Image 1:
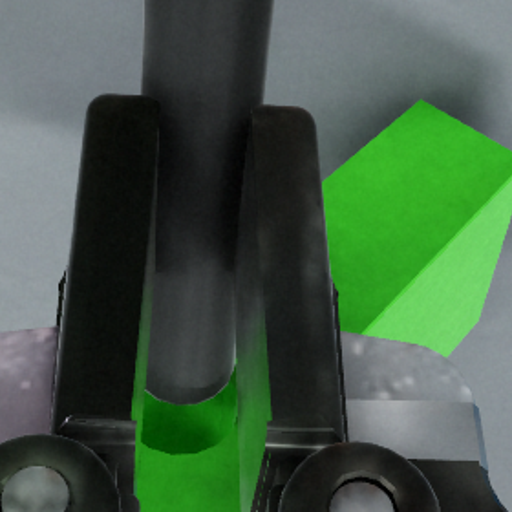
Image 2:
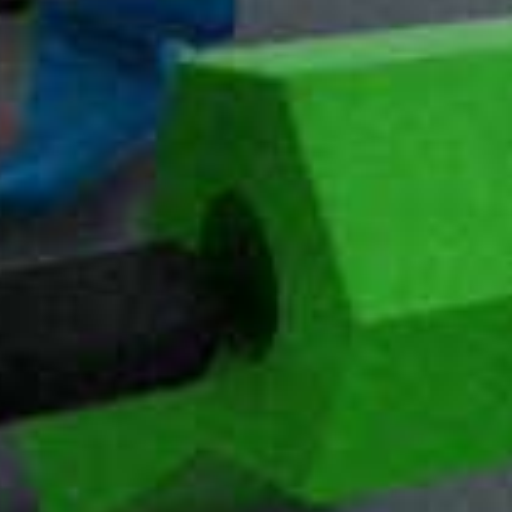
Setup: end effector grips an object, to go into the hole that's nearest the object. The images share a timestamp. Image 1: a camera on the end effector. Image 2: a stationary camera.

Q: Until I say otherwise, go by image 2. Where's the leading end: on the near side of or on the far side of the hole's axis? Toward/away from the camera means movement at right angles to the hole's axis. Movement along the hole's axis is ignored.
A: far side

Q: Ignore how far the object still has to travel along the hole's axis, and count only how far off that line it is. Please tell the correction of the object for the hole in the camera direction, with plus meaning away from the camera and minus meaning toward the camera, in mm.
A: -1.4 mm

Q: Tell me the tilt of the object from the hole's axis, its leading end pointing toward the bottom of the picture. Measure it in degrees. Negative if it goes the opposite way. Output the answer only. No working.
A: -1
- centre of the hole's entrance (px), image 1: [179, 403]
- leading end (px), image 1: [182, 370]
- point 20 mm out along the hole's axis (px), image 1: [190, 292]
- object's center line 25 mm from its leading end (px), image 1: [193, 222]
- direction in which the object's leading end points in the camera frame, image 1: [-0.09, 0.76, 0.64]
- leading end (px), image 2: [196, 307]
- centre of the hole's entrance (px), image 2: [237, 277]
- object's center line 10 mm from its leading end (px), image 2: [78, 330]
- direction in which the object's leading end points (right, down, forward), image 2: [0.89, -0.22, 0.40]
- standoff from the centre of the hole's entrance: 3.3 mm
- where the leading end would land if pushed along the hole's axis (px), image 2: [233, 300]
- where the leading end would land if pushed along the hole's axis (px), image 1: [181, 387]

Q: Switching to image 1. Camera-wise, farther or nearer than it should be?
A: Farther

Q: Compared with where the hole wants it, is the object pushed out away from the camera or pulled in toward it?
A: Pushed out
